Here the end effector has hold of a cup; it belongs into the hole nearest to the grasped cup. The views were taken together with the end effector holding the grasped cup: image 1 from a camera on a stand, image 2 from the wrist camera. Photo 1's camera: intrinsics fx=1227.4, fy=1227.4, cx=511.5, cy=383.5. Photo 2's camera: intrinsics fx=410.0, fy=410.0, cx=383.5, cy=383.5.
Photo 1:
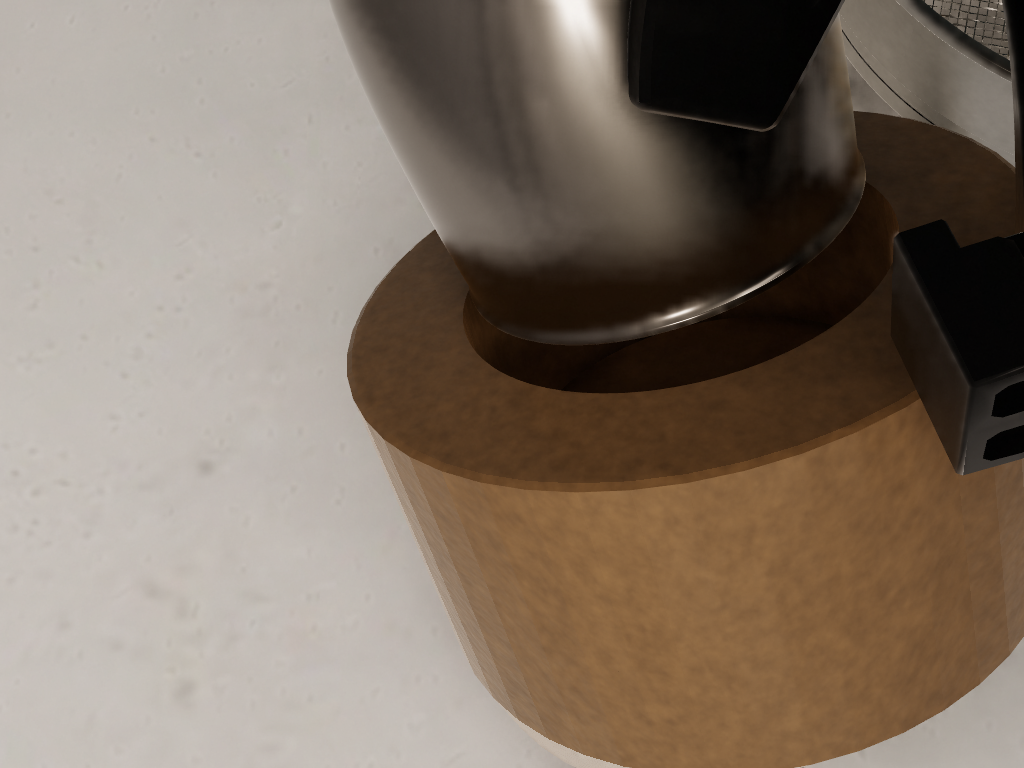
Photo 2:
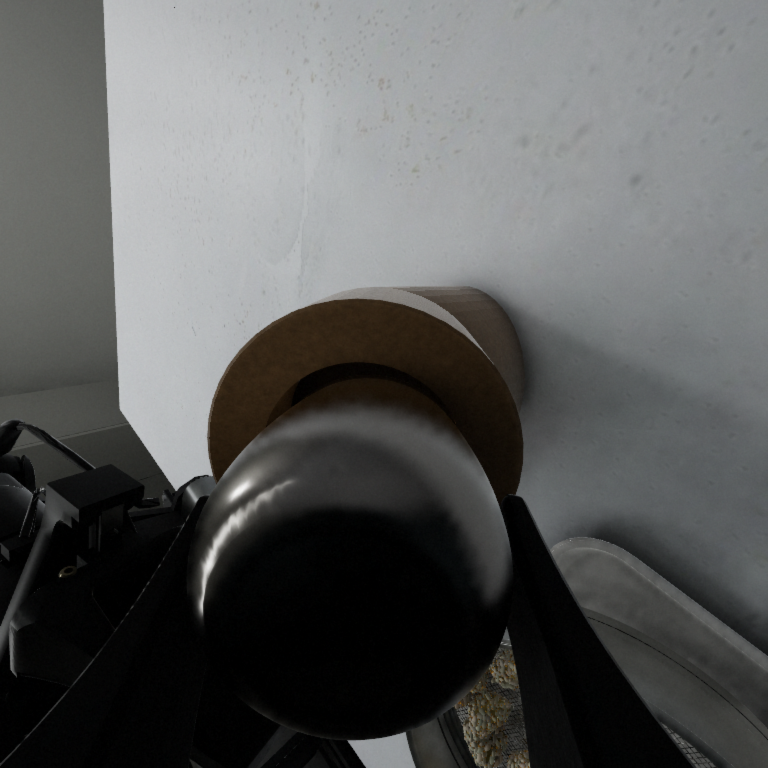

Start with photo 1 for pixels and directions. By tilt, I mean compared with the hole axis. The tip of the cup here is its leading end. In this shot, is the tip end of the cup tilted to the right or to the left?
It's tilted to the right.

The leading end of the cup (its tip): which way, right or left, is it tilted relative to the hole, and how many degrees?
Right, 5°

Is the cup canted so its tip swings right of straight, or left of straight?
Right

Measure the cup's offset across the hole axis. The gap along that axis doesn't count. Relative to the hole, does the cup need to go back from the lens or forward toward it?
Forward toward the lens, 4 mm.
